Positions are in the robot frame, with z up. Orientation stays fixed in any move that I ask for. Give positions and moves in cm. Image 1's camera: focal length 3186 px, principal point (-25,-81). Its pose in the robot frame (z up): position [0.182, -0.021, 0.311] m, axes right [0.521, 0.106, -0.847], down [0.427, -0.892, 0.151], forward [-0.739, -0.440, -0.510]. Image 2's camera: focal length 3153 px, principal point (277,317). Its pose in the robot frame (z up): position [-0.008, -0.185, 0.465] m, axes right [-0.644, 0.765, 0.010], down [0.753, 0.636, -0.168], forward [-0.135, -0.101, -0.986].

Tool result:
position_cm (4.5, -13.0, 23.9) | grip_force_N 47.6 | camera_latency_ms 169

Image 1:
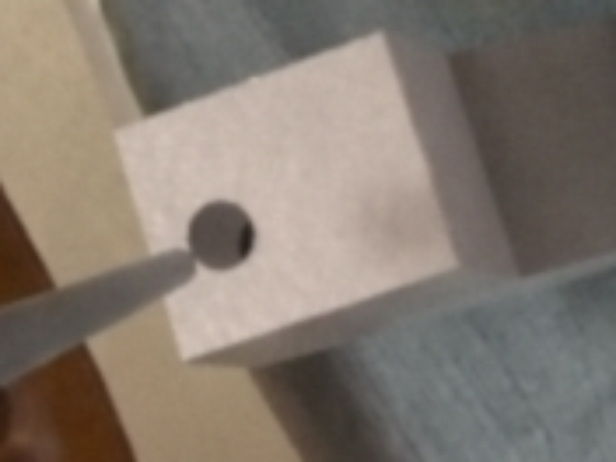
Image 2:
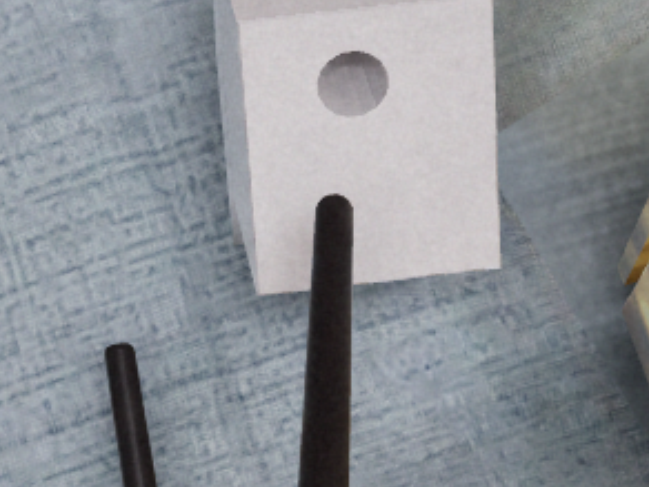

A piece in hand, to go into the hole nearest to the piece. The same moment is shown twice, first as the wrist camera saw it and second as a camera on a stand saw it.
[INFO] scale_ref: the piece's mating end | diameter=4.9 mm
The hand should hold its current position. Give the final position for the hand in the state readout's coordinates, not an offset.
(4.5, -13.0, 23.9)
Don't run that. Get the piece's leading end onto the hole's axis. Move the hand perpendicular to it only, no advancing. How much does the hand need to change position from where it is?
(-0.6, 0.3, 0.1)
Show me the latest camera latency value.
169 ms
